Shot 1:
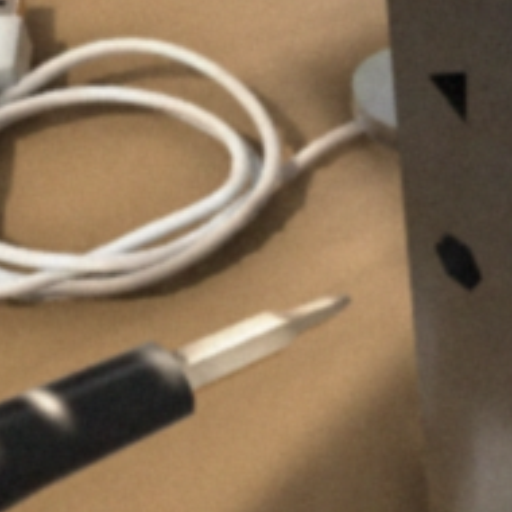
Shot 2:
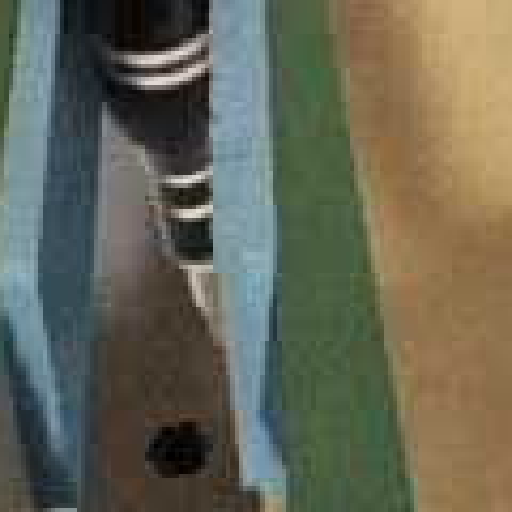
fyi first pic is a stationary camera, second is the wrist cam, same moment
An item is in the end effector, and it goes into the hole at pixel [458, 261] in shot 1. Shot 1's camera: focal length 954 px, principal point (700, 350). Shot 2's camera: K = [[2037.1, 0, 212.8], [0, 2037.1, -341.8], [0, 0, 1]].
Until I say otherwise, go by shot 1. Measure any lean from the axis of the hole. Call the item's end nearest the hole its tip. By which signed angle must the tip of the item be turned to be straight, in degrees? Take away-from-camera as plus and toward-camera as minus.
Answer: -9°

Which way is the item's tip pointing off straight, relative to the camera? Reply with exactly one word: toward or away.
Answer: away

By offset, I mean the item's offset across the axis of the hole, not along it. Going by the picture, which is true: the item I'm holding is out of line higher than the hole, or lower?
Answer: higher

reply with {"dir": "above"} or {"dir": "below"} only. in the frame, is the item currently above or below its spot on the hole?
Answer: {"dir": "above"}

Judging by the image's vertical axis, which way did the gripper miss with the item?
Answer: Up

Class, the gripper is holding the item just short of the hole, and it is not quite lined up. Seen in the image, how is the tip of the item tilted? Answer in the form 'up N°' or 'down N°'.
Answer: down 7°

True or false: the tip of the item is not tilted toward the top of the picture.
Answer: True

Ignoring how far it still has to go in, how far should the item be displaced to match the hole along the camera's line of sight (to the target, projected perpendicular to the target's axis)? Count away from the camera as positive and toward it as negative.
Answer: -6.8 mm

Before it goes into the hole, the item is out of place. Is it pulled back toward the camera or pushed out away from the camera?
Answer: Pushed out
